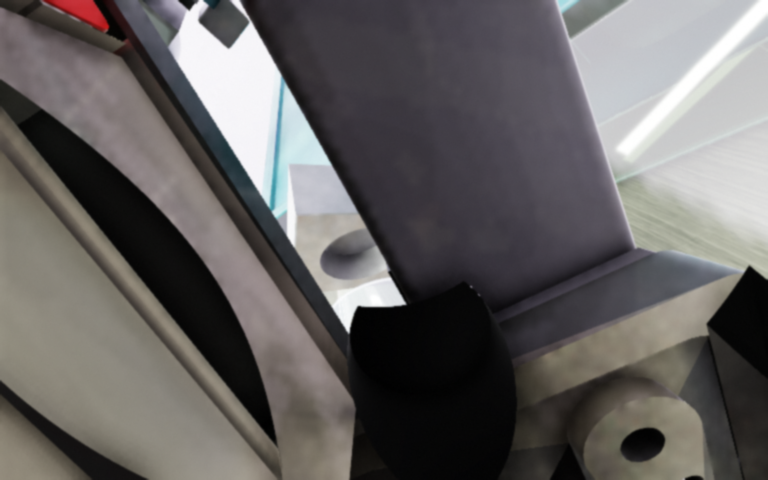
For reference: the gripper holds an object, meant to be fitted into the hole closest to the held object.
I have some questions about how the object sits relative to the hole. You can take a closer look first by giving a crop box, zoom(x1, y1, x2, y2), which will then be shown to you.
zoom(260, 150, 460, 350)
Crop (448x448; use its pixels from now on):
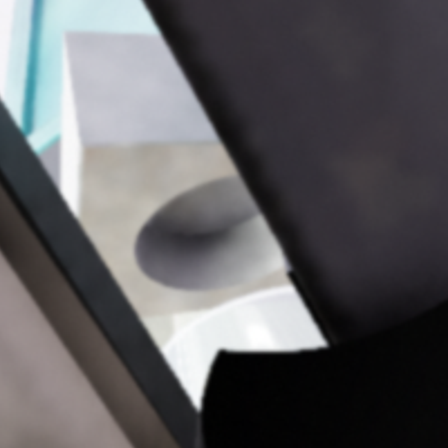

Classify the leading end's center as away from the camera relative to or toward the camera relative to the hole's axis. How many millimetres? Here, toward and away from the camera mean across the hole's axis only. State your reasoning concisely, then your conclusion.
Leading end at (262, 345), hole at (231, 237)
Gap along the axis ≈ 30.0 mm
Pushed straight in, it lands at (223, 215)
Its miss has a component of 23.5 px toward the camera
Scale that way ≈ 2.7 px/mm
Offset = 23.5 / 2.7 = 8.7 mm
Final answer: Toward, 8.7 mm
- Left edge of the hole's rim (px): (138, 266)
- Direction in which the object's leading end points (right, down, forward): [-0.28, -0.75, 0.60]
